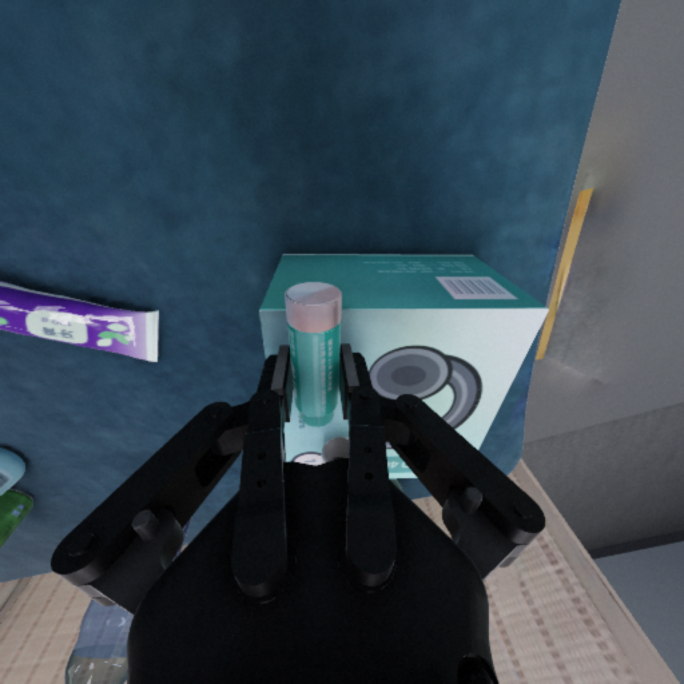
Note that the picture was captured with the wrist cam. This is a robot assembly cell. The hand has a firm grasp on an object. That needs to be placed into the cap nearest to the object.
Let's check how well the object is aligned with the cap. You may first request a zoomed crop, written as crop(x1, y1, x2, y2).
crop(170, 280, 410, 520)
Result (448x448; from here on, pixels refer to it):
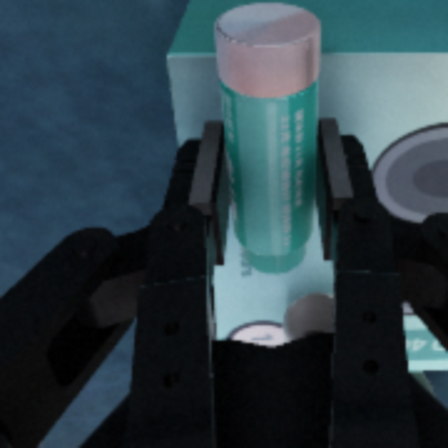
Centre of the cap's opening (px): (318, 319)
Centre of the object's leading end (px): (275, 248)
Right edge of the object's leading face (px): (307, 248)
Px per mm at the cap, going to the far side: 2.4
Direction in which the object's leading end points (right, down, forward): [-0.03, 0.83, 0.56]
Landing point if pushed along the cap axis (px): (276, 318)
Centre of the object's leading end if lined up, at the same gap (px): (321, 249)
